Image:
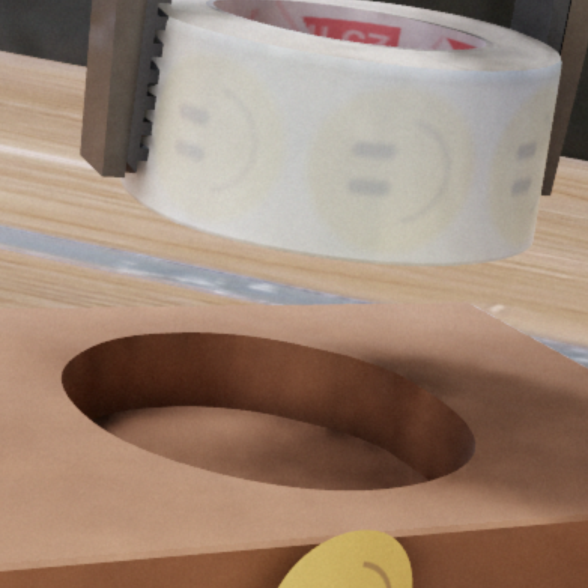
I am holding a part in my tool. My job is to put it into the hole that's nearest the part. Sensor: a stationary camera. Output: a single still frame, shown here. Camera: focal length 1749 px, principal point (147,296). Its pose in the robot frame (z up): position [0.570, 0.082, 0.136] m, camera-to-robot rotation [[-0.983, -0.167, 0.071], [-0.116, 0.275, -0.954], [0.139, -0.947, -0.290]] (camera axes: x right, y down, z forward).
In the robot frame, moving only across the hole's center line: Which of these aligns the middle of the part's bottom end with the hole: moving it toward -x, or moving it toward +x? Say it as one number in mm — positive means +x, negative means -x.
3.6
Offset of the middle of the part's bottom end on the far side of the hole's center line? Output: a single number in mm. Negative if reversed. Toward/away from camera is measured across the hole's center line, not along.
-3.7
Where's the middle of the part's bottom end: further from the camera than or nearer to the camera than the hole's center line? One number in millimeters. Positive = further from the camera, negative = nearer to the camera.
-3.7
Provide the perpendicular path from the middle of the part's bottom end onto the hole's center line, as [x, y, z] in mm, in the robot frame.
[3.6, -3.7, 0.0]
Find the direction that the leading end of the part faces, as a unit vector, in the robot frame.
[-0.03, 0.01, -1.00]
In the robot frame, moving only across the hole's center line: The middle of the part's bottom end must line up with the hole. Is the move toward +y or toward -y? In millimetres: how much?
3.7 mm -y
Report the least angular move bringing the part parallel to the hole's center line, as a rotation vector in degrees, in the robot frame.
[-1, -2, 0]
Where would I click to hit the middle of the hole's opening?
(269,402)
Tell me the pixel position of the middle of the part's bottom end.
(325,209)
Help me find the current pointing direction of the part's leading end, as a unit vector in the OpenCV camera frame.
[-0.11, 0.95, 0.28]
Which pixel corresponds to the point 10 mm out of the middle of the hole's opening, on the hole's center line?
(279,347)
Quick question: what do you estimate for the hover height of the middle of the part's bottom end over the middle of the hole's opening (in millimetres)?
35.5
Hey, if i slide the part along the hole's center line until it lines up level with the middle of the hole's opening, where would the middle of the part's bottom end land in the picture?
(290,414)
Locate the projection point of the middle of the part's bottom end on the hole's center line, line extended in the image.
(304,200)
